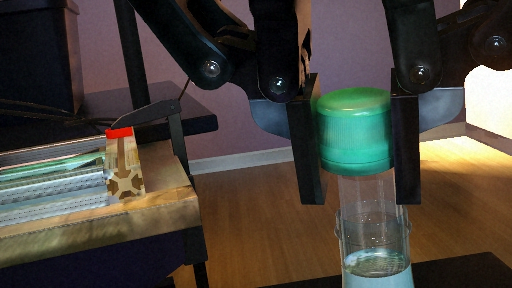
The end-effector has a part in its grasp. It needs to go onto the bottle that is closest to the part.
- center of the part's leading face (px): [358, 159]
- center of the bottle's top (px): [367, 172]
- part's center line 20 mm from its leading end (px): [354, 99]
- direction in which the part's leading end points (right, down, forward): [0.12, 0.92, 0.36]
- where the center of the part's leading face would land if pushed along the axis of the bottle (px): [360, 176]
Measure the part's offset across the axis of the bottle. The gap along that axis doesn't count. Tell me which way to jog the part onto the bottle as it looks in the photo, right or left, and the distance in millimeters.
Right, 2.4 millimeters
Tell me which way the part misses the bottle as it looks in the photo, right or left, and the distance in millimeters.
Left, 2.4 millimeters
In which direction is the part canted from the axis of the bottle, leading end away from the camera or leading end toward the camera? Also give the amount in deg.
away, 8.4°
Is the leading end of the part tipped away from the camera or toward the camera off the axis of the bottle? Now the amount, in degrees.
away, 8.4°
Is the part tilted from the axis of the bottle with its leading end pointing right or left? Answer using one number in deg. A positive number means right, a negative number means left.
-1.7
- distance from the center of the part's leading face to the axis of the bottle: 3.7 mm
